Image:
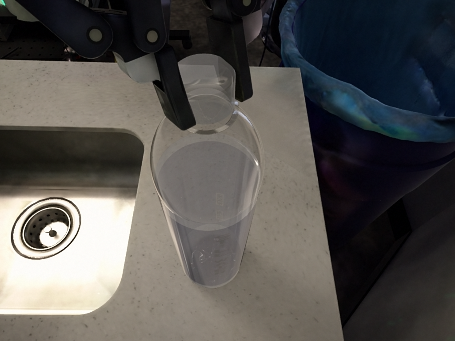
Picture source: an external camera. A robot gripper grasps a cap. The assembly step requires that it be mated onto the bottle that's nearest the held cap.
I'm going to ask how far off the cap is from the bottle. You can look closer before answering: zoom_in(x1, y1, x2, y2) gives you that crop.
zoom_in(130, 40, 260, 170)
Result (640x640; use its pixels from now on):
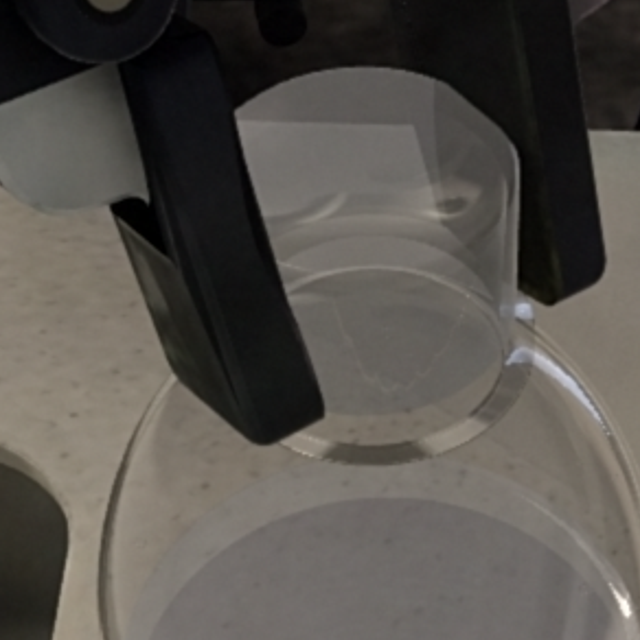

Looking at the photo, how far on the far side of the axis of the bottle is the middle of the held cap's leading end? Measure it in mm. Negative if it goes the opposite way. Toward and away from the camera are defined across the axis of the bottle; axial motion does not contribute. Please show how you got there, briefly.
Leading end at (369, 305), bottle at (372, 325)
Gap along the axis ≈ 0.9 mm
Pushed straight on, it lands at (370, 311)
Its miss has a component of 13.7 px to the far side
Scale that way ≈ 7.27 px/mm
Offset = 13.7 / 7.27 = 1.9 mm
Answer: 1.9

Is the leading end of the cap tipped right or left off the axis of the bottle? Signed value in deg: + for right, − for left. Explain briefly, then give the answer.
Leading end at (369, 305)
10 mm back along its center line: (363, 229)
If it were straight, that would be at (366, 230)
The difference has a component of 3.2 px left
At about 10.47 px/mm, that's 3.2 / 10.47 = 0.3 mm
Its tail end leans asin(0.3 / 10) = 2° that way, so its leading end points right
Answer: 2

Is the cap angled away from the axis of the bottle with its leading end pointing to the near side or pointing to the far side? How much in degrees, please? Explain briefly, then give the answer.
Leading end at (369, 305)
10 mm back along its center line: (363, 229)
If it were straight, that would be at (366, 230)
The difference has a component of 1.4 px to the far side
At about 7.39 px/mm, that's 1.4 / 7.39 = 0.2 mm
Its tail end leans asin(0.2 / 10) = 1° that way, so its leading end points to the near side
Answer: near side, 1°

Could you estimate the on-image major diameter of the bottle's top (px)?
329 px

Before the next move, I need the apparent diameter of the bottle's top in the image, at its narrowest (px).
243 px

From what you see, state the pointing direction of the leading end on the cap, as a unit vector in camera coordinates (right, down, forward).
[0.00, 0.54, 0.84]

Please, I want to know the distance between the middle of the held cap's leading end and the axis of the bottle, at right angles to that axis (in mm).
1.9 mm
